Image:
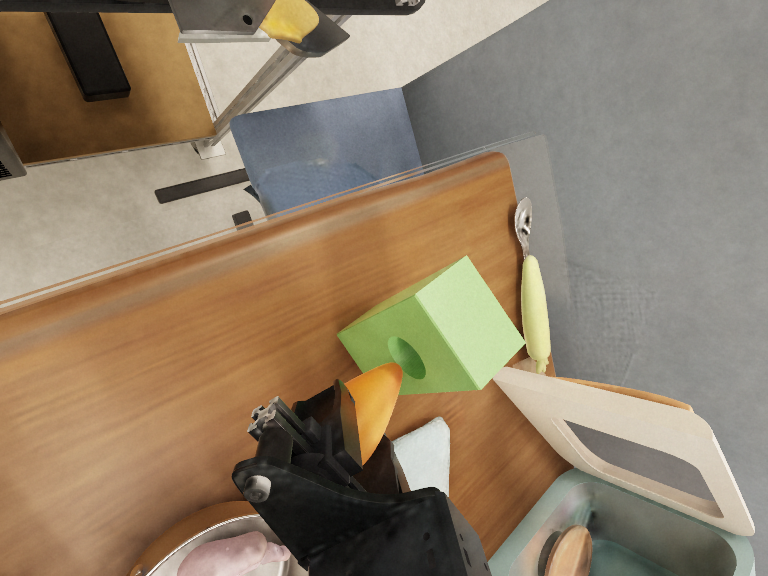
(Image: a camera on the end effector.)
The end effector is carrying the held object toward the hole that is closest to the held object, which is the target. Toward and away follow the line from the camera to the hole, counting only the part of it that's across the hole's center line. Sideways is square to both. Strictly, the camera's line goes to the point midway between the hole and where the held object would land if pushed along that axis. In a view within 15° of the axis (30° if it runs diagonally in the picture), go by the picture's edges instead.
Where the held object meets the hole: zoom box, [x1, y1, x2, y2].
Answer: [330, 310, 450, 430]
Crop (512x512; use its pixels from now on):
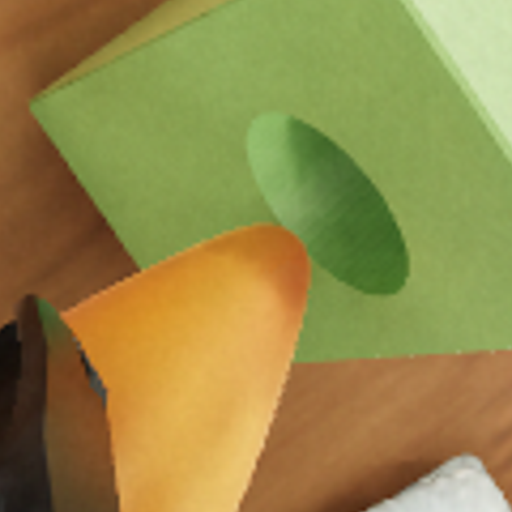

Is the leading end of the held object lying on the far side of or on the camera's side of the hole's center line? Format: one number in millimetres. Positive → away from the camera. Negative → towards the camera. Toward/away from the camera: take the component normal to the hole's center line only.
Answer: 3

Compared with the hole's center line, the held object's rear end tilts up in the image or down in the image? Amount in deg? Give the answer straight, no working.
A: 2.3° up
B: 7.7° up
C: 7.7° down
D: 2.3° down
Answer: C

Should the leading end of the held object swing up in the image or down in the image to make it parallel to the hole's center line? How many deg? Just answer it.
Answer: down, 7.7°
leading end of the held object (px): (293, 236)
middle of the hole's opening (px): (325, 205)
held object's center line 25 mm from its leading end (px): (151, 400)
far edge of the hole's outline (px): (290, 235)
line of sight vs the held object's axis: 66.0°
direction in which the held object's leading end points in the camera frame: [0.62, -0.60, 0.51]
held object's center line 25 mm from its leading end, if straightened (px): (130, 376)
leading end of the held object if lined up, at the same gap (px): (300, 226)
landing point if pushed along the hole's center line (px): (318, 215)
